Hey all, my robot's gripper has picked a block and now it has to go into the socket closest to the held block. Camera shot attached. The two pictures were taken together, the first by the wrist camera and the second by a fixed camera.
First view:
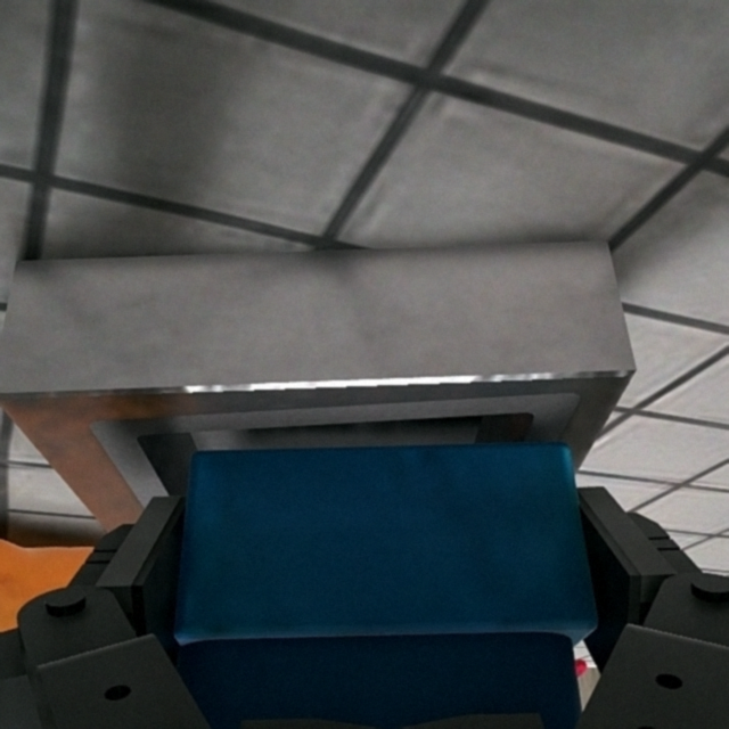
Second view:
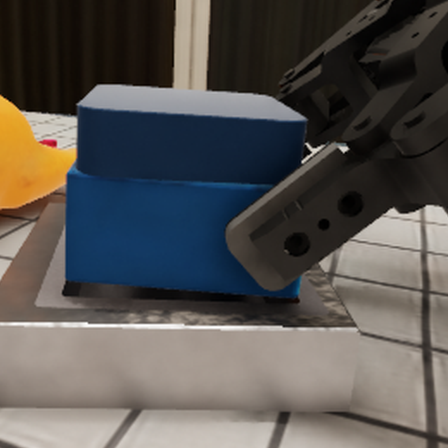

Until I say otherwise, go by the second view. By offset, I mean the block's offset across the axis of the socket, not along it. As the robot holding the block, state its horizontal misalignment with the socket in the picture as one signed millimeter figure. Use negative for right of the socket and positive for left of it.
-1 mm
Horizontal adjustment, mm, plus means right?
-1 mm
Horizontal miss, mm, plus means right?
1 mm
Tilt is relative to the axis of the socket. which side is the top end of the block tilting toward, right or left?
right
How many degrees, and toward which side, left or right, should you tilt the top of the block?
1.9 degrees, left
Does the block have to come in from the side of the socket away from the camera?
No
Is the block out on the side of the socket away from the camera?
No
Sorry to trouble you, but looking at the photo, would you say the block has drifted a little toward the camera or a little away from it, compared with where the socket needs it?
toward
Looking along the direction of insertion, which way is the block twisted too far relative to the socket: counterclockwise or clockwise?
clockwise
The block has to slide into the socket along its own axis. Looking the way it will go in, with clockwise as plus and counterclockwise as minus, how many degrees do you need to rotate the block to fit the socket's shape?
-2.0°
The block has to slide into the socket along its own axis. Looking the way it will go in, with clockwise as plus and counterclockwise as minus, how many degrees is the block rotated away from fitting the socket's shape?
+2.0°
